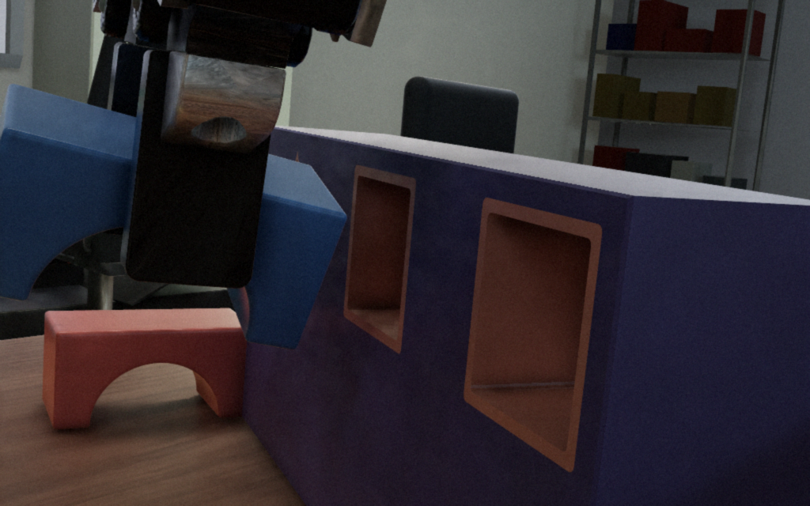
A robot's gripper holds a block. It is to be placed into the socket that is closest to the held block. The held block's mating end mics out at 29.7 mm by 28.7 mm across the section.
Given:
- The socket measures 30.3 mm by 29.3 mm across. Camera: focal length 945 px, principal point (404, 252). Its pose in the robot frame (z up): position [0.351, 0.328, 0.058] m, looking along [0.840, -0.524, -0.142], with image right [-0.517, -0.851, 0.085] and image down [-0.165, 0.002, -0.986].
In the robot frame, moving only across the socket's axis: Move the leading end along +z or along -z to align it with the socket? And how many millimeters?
+z, 0.6 mm

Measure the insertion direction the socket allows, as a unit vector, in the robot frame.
[-0.14, -0.99, 0.00]

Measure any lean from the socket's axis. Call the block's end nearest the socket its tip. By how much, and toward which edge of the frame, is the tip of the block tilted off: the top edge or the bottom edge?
11° toward the bottom edge

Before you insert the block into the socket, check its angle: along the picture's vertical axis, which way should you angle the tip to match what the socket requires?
Up

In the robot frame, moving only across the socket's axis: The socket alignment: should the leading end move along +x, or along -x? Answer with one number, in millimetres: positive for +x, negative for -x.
0.1

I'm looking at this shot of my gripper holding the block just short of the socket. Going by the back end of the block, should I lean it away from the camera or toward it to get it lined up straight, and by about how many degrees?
Away from the camera, 3°

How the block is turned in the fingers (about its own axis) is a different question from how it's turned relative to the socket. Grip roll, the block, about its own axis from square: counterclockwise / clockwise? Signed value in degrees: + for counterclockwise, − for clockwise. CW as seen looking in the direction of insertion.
-12

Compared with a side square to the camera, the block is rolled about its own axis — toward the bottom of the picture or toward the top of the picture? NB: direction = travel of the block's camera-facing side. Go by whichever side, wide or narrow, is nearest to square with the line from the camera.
Down

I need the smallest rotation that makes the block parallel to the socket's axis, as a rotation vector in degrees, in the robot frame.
[-11, 2, -1]

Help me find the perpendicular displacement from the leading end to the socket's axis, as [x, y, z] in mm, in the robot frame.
[0.1, 0.0, 0.6]

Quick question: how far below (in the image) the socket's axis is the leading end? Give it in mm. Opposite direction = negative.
0.6

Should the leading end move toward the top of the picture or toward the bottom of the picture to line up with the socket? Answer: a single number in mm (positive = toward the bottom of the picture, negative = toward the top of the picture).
-0.6

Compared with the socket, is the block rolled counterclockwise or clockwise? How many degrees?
Clockwise, 15 degrees

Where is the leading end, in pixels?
(304, 254)

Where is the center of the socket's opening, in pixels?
(376, 253)

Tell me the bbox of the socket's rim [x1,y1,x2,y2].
[347, 174, 410, 342]

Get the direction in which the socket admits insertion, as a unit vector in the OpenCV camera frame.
[0.92, 0.02, 0.40]

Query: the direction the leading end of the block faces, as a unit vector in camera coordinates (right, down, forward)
[0.87, 0.22, 0.44]

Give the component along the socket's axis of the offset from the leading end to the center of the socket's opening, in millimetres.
15.5 mm

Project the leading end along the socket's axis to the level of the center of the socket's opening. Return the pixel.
(376, 256)
